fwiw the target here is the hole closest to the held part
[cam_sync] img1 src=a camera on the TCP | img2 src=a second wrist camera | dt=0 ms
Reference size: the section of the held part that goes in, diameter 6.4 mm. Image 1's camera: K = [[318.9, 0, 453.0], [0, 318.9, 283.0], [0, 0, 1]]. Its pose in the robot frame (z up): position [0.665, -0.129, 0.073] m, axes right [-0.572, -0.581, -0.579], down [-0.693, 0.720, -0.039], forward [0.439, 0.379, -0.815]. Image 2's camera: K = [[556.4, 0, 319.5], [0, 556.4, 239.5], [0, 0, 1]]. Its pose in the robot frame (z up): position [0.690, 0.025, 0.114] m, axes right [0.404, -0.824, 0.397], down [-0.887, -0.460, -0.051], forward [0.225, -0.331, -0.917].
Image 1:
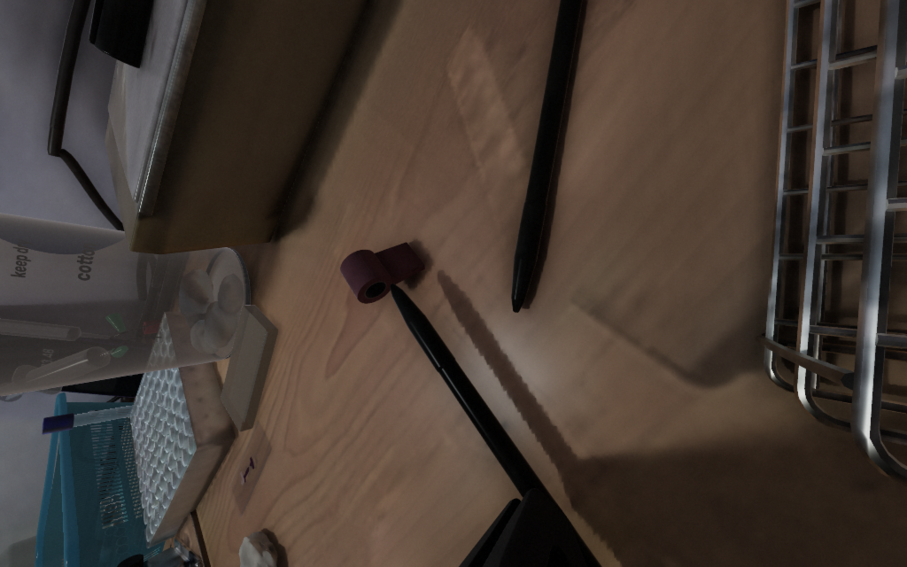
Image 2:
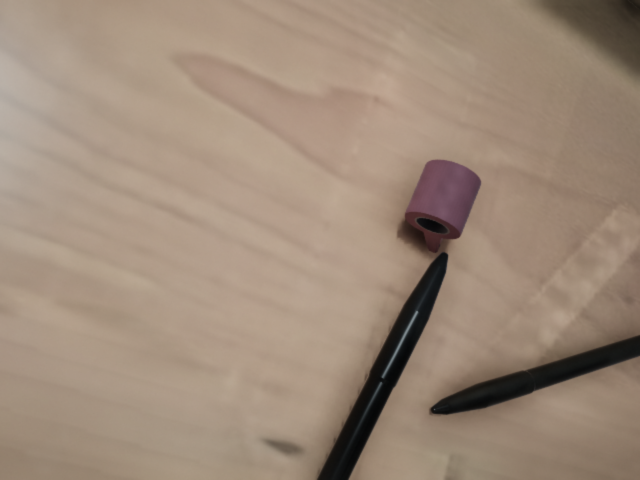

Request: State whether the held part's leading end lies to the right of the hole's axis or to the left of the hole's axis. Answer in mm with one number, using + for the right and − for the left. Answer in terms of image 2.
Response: 6.5

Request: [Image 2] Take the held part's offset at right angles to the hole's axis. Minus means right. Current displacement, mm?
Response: -6.5 mm

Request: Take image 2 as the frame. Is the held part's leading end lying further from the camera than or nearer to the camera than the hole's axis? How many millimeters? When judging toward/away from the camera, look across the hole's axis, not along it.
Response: 4.7 mm further

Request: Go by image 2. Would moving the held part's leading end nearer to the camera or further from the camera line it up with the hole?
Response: Nearer

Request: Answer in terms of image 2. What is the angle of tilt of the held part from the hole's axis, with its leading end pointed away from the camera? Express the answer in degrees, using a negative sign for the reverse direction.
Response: -1

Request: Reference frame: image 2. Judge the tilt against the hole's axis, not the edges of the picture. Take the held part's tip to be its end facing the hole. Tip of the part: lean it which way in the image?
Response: Left

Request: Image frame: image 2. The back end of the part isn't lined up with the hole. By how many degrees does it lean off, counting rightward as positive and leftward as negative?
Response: -4°
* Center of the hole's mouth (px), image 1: [375, 290]
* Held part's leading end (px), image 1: [391, 284]
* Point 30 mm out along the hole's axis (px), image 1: [411, 343]
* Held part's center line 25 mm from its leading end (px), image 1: [423, 331]
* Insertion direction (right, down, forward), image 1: [-0.57, -0.69, 0.44]
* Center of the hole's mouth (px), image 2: [432, 225]
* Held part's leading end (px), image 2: [445, 253]
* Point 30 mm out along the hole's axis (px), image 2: [393, 320]
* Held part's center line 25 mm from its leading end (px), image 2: [408, 328]
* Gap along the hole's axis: 4.8 mm
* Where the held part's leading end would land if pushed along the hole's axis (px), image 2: [451, 238]
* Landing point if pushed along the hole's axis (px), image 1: [386, 276]
